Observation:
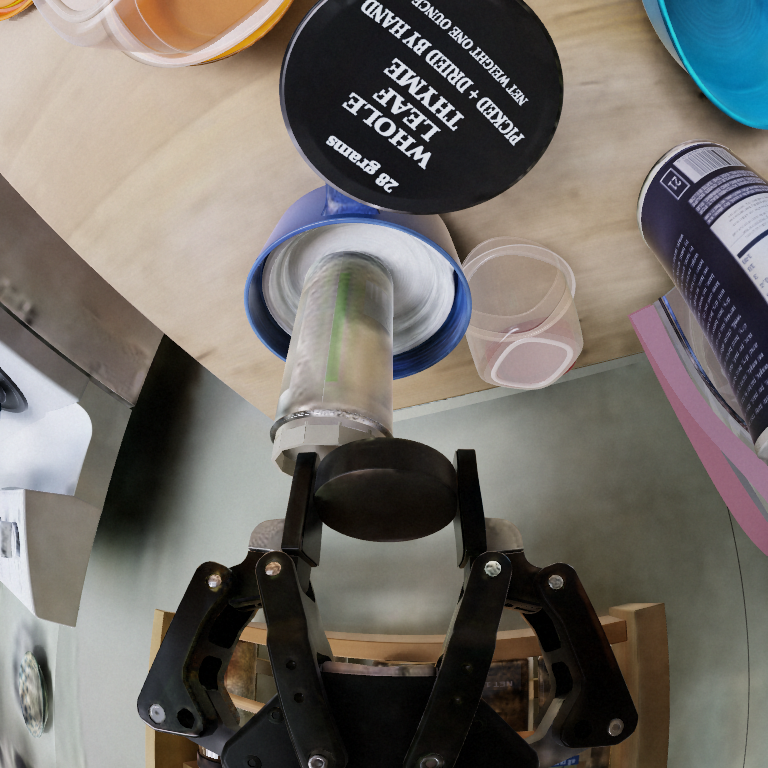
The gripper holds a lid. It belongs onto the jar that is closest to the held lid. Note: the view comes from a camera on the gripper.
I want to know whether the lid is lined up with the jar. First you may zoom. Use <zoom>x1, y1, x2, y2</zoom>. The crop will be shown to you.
<zoom>260, 260, 640, 640</zoom>
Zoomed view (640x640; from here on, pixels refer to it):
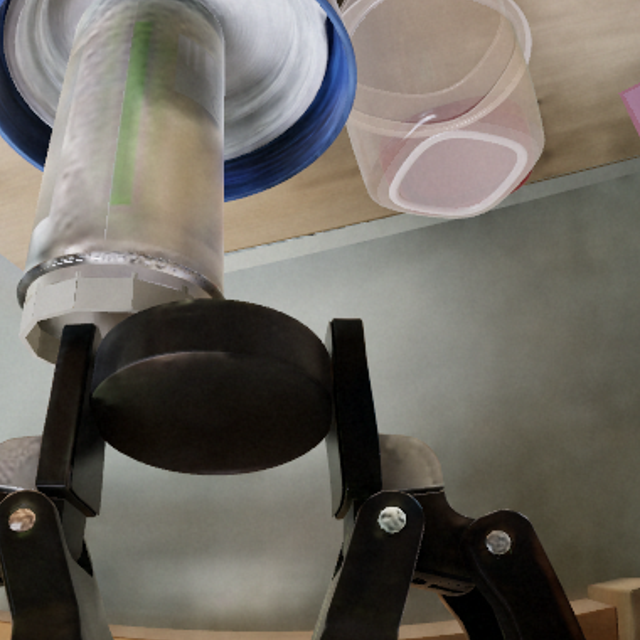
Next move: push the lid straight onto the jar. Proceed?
No. Tilt the lid's back end 14 degrees farther from the camera, pivoting on its leading end. Shift the lid 21.0 mm left and 4.8 mm farther from the camera. Then slide it straight on.
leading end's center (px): [212, 375]
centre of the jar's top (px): [116, 350]
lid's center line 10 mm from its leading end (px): [212, 415]
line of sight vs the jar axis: 68 degrees
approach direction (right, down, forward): [0.01, -0.82, 0.57]
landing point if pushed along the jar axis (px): [213, 346]
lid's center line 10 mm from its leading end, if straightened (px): [212, 420]
